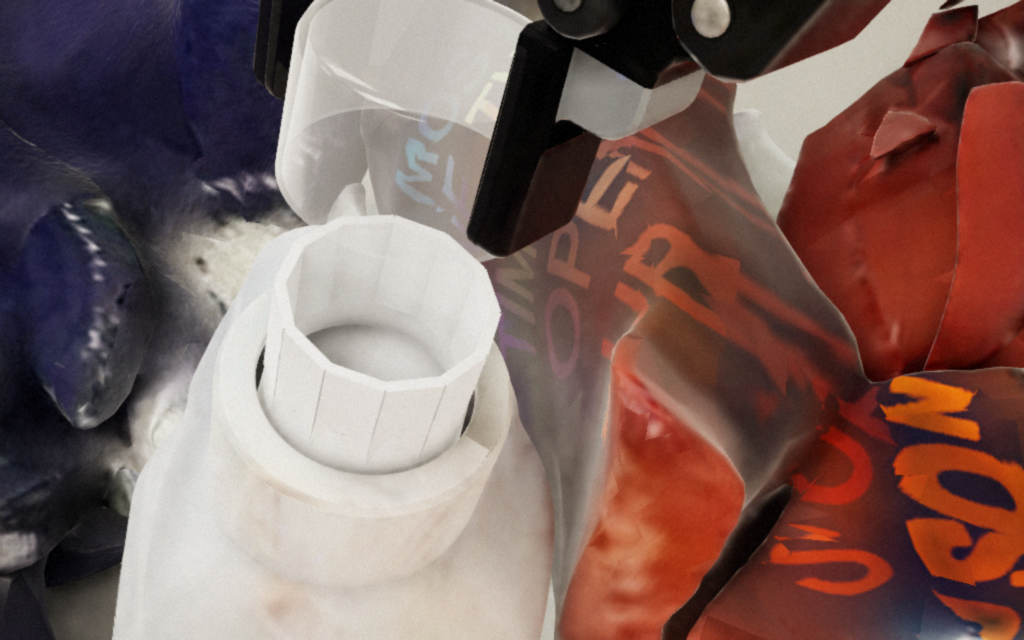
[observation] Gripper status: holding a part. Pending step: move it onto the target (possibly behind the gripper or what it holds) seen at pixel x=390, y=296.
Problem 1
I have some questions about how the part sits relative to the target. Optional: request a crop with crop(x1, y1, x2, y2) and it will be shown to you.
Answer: crop(190, 40, 690, 540)
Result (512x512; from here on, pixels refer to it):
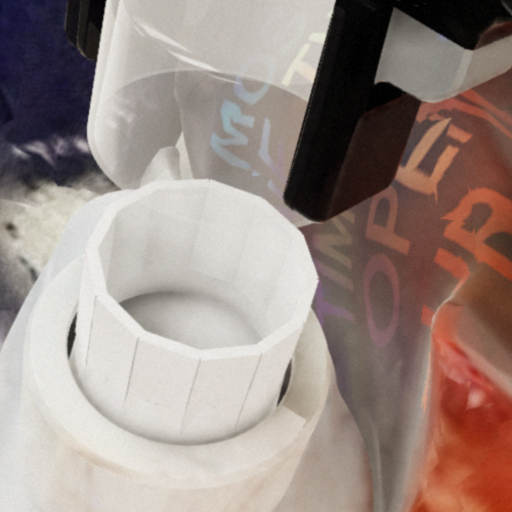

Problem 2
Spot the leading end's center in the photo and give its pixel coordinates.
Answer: (227, 143)

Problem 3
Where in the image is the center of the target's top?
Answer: (205, 262)

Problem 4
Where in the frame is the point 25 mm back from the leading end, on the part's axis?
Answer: (254, 9)

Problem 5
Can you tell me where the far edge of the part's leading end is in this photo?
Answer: (246, 74)

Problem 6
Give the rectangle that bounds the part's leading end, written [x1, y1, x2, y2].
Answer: [87, 67, 359, 233]

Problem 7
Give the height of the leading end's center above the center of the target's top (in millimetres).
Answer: 16.4 mm

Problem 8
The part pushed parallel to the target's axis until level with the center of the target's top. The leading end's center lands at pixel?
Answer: (210, 208)

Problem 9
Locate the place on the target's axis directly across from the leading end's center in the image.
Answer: (222, 198)

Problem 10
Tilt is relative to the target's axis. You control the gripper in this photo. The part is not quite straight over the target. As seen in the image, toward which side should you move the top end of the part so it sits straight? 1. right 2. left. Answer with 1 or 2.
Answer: 1

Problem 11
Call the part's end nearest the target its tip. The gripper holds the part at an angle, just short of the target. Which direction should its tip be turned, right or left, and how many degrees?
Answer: Left, 2 degrees

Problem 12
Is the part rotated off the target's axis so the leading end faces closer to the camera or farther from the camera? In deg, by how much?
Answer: Closer, 8°

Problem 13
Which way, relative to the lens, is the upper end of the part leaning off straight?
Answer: Away from the lens

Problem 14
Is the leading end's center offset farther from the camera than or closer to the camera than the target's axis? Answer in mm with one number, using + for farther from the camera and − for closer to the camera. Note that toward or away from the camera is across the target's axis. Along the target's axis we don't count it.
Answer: 12.5

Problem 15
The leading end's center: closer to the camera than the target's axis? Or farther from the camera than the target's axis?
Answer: Farther
